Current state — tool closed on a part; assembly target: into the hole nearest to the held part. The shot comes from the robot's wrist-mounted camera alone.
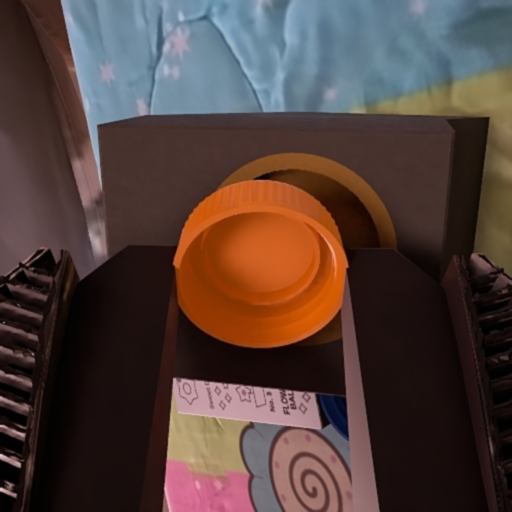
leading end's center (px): (260, 246)
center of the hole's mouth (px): (294, 253)
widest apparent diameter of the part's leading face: 158 px
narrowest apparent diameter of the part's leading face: 131 px
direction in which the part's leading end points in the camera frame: [0.01, -0.57, 0.82]

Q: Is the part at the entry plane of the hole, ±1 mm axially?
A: no
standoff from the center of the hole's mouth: 14 mm
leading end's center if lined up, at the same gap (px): (282, 275)
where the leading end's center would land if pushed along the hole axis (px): (274, 228)

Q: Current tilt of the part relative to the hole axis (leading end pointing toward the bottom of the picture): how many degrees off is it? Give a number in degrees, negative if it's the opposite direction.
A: -17

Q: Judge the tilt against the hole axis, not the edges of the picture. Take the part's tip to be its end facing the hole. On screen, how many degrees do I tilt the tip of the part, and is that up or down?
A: 17°, down

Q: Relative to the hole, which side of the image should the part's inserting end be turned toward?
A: Right

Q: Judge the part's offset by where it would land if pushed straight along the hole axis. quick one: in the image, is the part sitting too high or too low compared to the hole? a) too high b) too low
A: a

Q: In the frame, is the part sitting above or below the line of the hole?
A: Above
